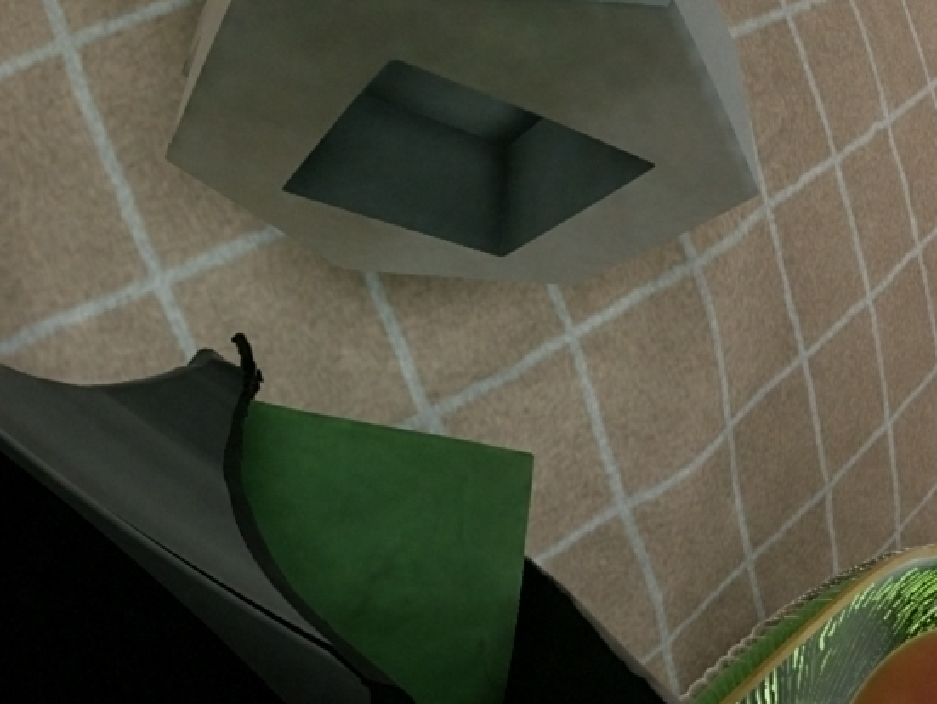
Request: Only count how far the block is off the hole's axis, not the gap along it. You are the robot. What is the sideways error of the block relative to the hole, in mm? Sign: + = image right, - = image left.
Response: -11.2 mm
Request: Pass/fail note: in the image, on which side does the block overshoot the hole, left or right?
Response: Left
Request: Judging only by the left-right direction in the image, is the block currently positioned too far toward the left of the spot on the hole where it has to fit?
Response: Yes
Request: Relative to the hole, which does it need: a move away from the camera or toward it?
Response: toward
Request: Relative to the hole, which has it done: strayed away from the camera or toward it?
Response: away
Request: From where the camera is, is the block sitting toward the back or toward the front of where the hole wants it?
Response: back
